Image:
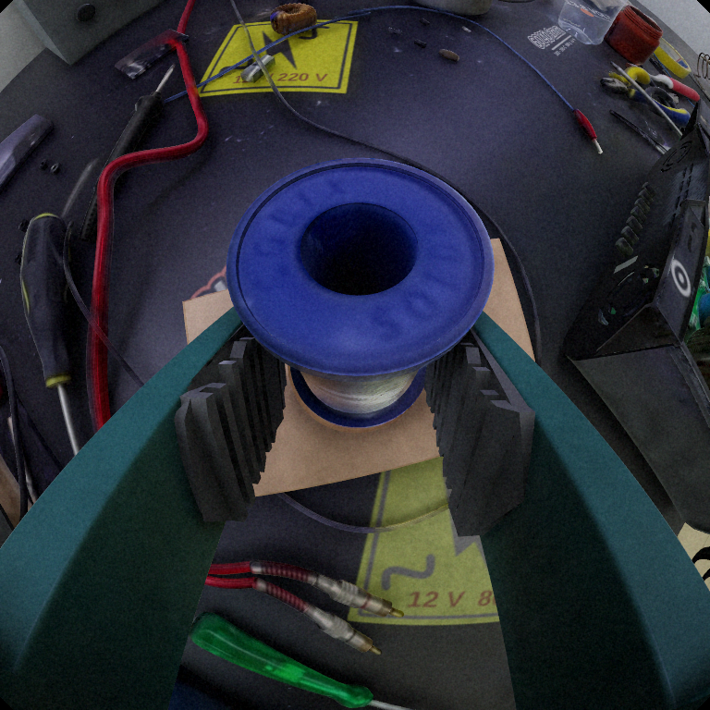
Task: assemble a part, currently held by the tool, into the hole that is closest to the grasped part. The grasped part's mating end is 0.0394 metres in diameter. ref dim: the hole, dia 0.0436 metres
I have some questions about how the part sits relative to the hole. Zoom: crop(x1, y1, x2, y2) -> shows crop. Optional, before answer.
crop(210, 240, 540, 570)
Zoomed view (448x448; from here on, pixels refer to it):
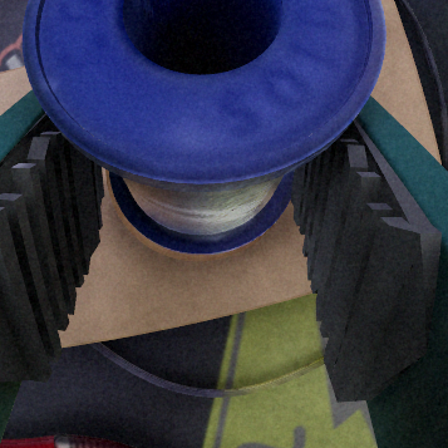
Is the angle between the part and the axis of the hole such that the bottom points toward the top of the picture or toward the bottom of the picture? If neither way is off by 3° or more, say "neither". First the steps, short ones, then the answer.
Bottom at (203, 162)
50 mm back along its center line: (201, 13)
If it were straight, that would be at (228, 118)
The difference has a component of 108.6 px toward the top of the picture
At about 8.92 px/mm, that's 108.6 / 8.92 = 12.2 mm
Its upper end leans asin(12.2 / 50) = 14° that way, so its bottom points toward the bottom of the picture
So: down
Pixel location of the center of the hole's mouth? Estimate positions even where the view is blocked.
(200, 166)
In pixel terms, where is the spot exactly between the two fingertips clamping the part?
(201, 137)
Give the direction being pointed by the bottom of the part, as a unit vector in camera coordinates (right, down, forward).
[0.02, 0.34, 0.94]
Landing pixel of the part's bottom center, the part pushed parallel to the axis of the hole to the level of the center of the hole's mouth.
(201, 165)
